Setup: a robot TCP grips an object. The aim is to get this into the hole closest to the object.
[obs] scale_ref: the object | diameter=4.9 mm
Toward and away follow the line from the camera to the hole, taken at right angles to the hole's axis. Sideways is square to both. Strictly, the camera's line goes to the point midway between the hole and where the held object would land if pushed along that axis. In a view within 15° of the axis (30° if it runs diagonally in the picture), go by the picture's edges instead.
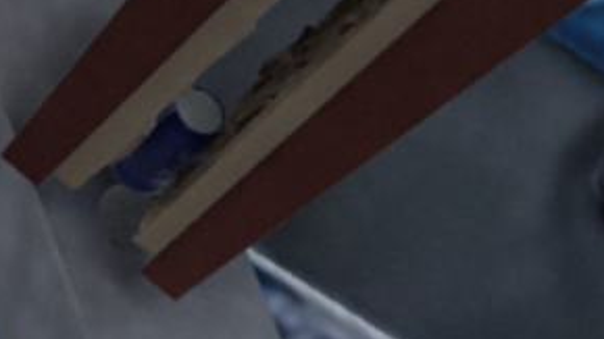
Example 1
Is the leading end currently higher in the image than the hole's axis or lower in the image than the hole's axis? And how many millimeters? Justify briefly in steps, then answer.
Leading end at (137, 168), hole at (135, 222)
Gap along the axis ≈ 2.2 mm
Pushed straight in, it lands at (120, 179)
Its miss has a component of 44.7 px up in the image
Scale that way ≈ 13.0 px/mm
Offset = 44.7 / 13.0 = 3.4 mm
Answer: Higher, 3.4 mm
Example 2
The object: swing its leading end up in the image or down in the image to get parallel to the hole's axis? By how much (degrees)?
Up, 5°
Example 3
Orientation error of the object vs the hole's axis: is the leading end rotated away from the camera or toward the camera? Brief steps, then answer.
Leading end at (137, 168)
10 mm back along its center line: (194, 116)
If it were straight, that would be at (216, 117)
The difference has a component of 15.3 px toward the camera
At about 8.94 px/mm, that's 15.3 / 8.94 = 1.7 mm
Its back end leans asin(1.7 / 10) = 10° that way, so its leading end points away from the camera
Answer: Away
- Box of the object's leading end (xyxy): [107, 140, 166, 197]
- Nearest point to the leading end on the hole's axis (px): (152, 212)
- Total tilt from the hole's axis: 11°
